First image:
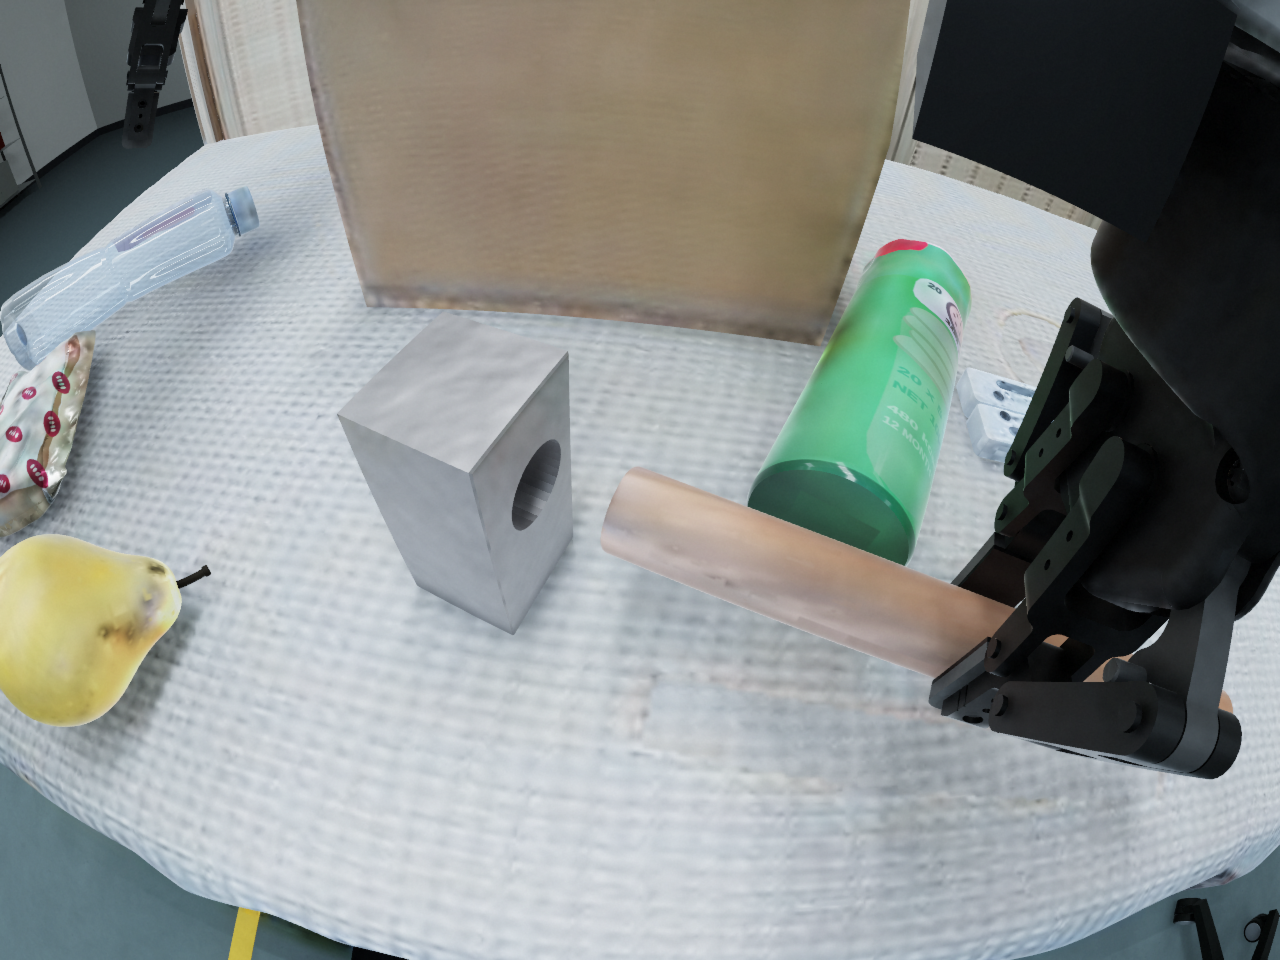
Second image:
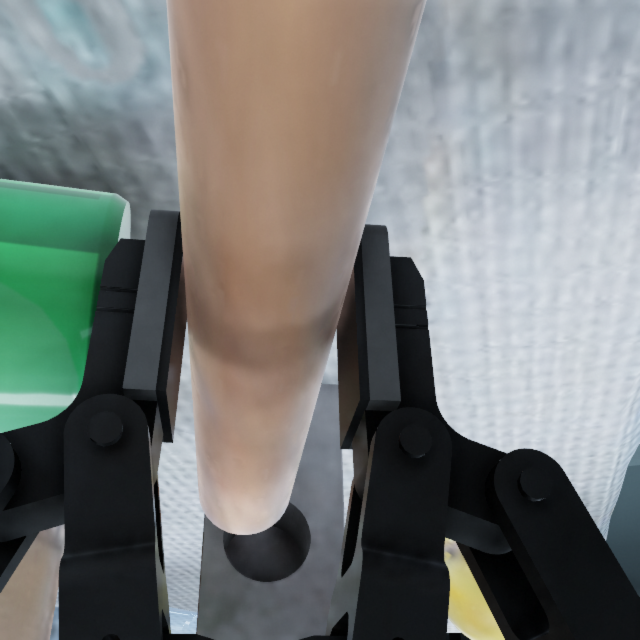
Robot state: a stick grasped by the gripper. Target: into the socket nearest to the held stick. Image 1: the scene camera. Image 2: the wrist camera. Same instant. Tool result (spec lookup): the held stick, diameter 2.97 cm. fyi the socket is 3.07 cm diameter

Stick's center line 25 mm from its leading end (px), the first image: (691, 536)
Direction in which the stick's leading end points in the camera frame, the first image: [-0.91, -0.35, 0.22]
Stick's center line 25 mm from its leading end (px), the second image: (247, 466)
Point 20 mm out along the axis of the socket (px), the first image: (594, 509)
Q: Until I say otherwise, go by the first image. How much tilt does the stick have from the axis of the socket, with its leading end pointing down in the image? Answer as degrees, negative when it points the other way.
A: 1
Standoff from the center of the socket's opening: 24 mm
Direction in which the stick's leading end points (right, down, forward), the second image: [-0.12, 0.51, 0.85]
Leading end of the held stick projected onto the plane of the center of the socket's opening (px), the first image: (552, 480)
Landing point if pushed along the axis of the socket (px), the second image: (242, 514)
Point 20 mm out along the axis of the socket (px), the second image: (270, 520)
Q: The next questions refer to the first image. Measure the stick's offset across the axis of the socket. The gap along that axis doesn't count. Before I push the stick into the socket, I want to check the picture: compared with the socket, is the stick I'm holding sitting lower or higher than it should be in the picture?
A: higher
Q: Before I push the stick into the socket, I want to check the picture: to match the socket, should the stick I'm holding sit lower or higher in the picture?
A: lower
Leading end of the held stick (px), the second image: (244, 492)
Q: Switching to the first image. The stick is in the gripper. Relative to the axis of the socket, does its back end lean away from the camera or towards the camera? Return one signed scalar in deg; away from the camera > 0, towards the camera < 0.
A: -1
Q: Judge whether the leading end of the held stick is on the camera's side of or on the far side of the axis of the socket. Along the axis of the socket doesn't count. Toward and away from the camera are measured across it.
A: Far side
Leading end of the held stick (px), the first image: (618, 507)
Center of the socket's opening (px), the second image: (267, 537)
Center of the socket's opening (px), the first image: (537, 485)
